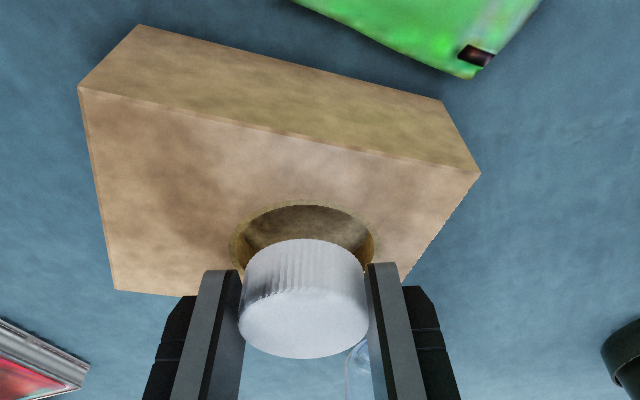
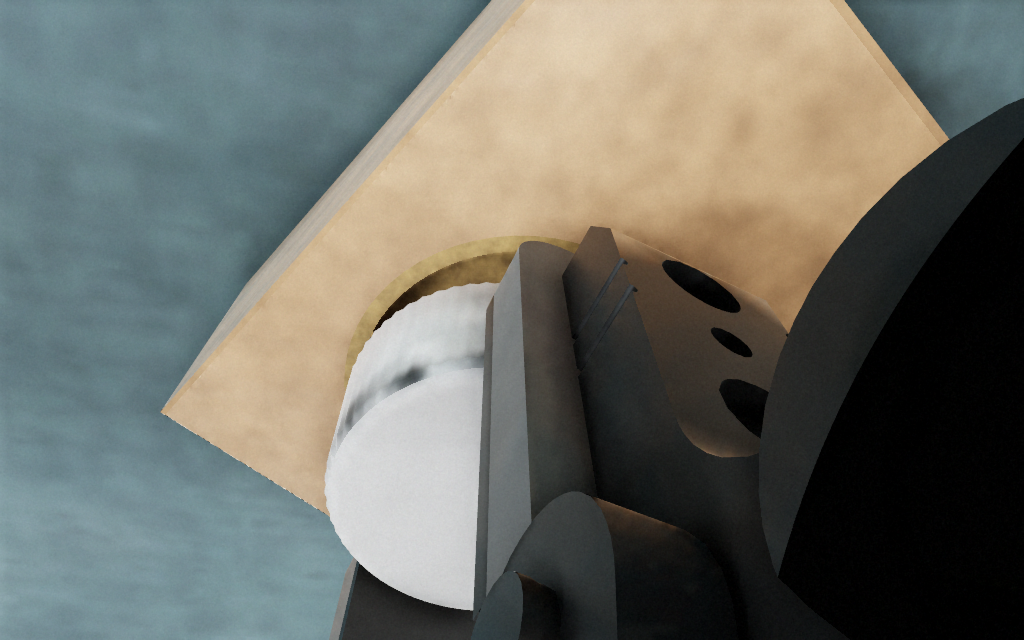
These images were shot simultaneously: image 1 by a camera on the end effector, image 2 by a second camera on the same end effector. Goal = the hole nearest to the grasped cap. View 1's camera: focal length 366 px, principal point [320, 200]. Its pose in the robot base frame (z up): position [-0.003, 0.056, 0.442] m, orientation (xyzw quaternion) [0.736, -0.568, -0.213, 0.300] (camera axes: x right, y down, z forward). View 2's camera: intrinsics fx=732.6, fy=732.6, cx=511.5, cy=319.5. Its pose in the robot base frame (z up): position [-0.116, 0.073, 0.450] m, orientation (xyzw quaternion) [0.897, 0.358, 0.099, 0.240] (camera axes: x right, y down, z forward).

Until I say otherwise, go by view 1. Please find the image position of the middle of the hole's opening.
[305, 254]
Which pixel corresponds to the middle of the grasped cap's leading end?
[304, 275]
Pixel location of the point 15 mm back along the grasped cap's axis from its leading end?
[303, 326]
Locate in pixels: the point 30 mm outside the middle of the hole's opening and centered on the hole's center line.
[305, 366]
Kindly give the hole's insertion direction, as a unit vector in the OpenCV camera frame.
[-0.03, -0.68, 0.73]
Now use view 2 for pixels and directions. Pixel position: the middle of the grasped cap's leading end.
[492, 402]
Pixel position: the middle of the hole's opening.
[519, 395]
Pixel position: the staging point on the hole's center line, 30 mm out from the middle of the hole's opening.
[524, 608]
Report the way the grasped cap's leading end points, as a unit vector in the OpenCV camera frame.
[-0.04, -0.51, 0.86]
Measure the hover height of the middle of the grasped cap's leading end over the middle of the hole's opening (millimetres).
4 mm
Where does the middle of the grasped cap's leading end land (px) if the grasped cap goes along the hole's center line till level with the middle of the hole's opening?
[492, 381]
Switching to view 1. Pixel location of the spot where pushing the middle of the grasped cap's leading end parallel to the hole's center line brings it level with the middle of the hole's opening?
[304, 262]
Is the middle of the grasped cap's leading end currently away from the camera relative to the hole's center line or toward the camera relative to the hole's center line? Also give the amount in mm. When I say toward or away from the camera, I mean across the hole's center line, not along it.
Away, 4 mm
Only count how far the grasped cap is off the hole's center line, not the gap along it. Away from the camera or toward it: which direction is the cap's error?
Away from the camera.
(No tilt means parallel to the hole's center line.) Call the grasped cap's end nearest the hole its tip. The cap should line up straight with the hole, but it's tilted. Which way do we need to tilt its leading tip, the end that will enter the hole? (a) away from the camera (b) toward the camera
b
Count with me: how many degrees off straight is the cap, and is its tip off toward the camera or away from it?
2 degrees, away from the camera.
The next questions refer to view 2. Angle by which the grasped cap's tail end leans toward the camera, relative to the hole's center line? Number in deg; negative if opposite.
0
